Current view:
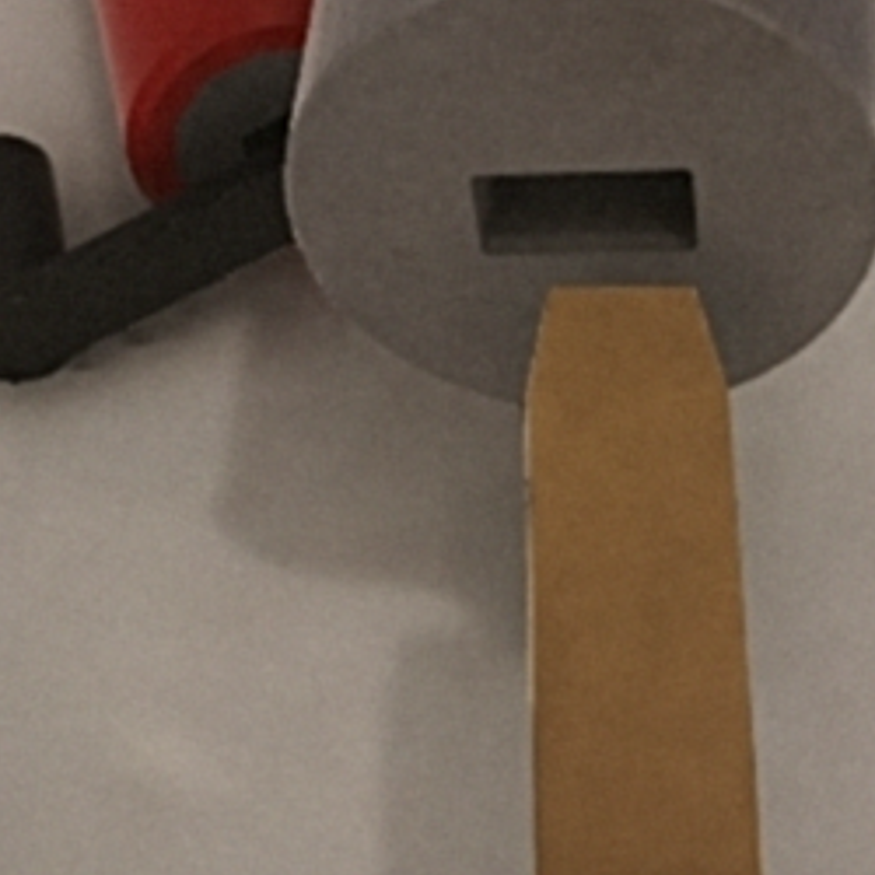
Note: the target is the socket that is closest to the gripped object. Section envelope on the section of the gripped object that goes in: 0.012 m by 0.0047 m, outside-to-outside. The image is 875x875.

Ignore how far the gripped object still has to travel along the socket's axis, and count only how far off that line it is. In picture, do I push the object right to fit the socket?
No
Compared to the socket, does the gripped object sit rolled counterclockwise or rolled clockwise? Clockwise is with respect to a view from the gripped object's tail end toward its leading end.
Clockwise
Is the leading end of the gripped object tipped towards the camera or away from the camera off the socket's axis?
Towards
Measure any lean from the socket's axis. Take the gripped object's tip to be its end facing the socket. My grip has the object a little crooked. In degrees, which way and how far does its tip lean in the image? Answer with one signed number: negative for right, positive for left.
4°
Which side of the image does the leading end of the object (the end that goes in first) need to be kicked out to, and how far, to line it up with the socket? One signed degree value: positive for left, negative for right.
-4°
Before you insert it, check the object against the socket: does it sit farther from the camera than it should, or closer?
Closer
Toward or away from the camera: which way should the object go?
Away from the camera
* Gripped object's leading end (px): (621,292)
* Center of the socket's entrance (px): (585,213)
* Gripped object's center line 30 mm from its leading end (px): (640,725)
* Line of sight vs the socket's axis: 43 degrees
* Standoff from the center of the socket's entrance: 12.1 mm
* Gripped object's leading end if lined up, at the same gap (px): (576,344)
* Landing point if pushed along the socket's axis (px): (628,161)
